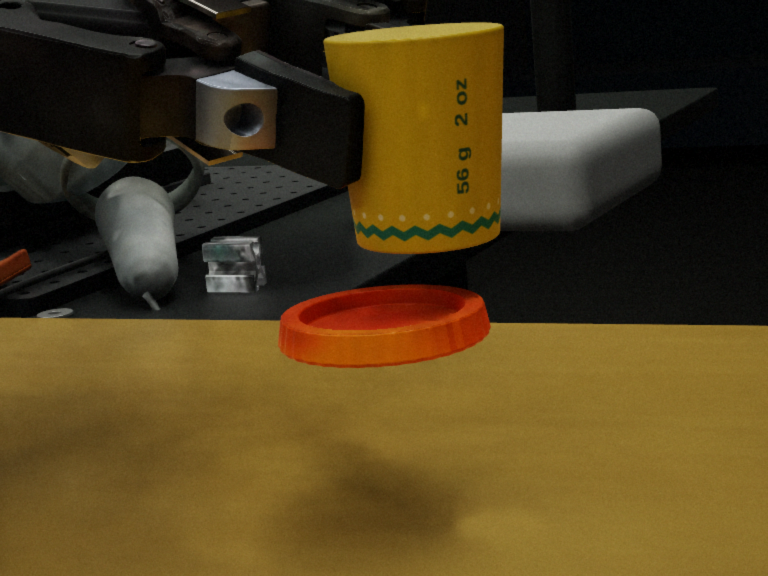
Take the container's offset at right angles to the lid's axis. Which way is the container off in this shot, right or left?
It's off to the right.
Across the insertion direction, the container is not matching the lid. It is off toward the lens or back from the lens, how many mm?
Back from the lens, 10.9 mm.
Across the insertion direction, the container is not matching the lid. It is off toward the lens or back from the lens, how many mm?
Back from the lens, 10.9 mm.
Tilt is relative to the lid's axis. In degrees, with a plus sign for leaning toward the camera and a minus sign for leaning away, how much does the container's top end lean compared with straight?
+2°
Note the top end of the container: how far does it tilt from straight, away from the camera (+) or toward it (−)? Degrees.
-2°
